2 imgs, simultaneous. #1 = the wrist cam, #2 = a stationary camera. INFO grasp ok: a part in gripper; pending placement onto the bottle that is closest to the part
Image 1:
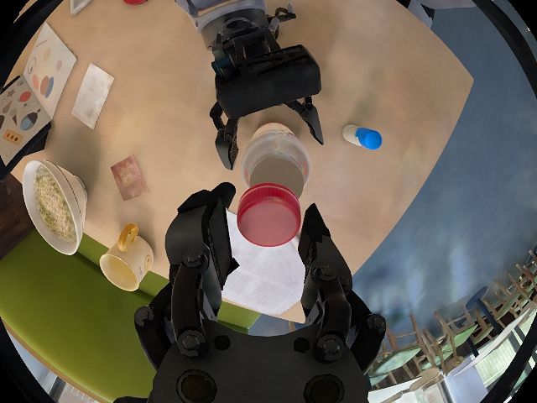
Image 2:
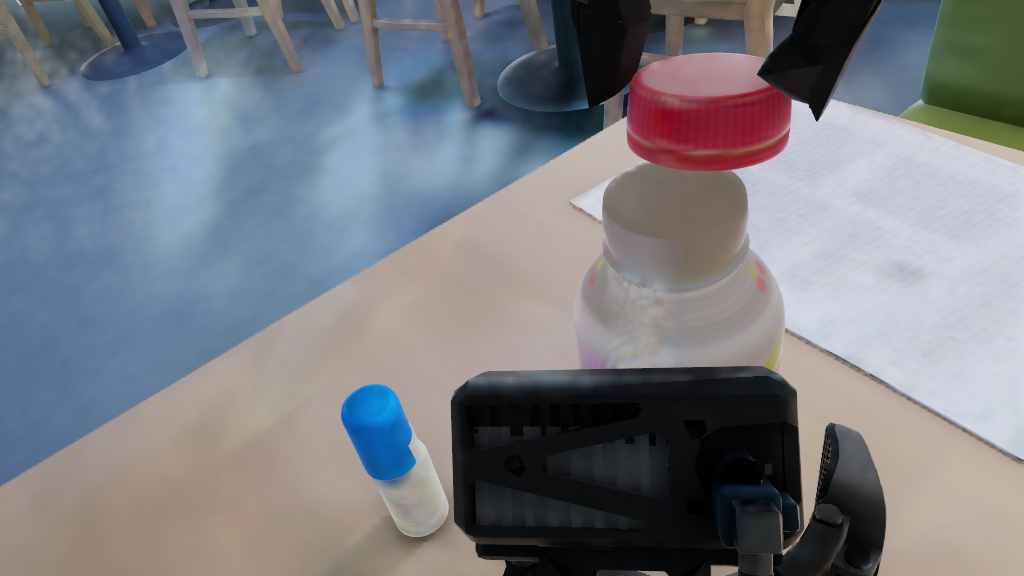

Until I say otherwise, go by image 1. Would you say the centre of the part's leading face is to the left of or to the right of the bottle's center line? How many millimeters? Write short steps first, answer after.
Leading end at (269, 209), bottle at (276, 185)
Gap along the axis ≈ 8.9 mm
Pushed straight on, it lands at (269, 203)
Its miss has a component of 8.2 px left
Scale that way ≈ 1.43 px/mm
Offset = 8.2 / 1.43 = 5.7 mm
Answer: Left, 5.7 mm

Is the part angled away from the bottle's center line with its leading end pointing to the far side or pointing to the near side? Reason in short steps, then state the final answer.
Leading end at (269, 209)
10 mm back along its center line: (268, 218)
If it were straight, that would be at (269, 216)
The difference has a component of 2.1 px to the far side
At about 1.39 px/mm, that's 2.1 / 1.39 = 1.5 mm
Its rear end leans asin(1.5 / 10) = 9° that way, so its leading end points to the near side
Answer: Near side

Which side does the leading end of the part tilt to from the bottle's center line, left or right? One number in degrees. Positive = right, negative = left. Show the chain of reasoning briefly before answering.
Leading end at (269, 209)
10 mm back along its center line: (268, 218)
If it were straight, that would be at (269, 216)
The difference has a component of 0.2 px left
At about 1.58 px/mm, that's 0.2 / 1.58 = 0.1 mm
Its rear end leans asin(0.1 / 10) = 1° that way, so its leading end points right
Answer: 1

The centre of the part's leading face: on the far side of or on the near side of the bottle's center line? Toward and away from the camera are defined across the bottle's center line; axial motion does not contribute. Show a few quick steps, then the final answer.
Image 1: leading end at (269, 209), bottle at (276, 185)
Image 2: leading end at (705, 139), bottle at (673, 194)
Let g be the gap along the axis, d the offset away from image 1's camera, and s the offset to the right in image 1
s ≈ -5.7 mm
In image 1 it looks 15.7 mm out along the axis: 0.35 g + 0.94 d + 0.05 s = 15.7
In image 2 it looks 14.2 mm out along the axis: 0.82 g + 0.56 d + 0.13 s = 14.2
Solving: g = 8.9 mm, d = 13.7 mm
Answer: Far side
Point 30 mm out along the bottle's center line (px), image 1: (278, 203)
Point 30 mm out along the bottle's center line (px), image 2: (670, 90)
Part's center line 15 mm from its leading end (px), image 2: (708, 83)
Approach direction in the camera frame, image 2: [0.16, 0.74, 0.65]
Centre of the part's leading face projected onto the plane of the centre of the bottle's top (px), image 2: (705, 167)

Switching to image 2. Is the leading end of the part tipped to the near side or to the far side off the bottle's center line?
Near side

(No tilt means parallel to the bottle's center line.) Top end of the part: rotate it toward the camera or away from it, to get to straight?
Toward

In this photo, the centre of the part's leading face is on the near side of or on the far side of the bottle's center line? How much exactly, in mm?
Far side, 12.3 mm
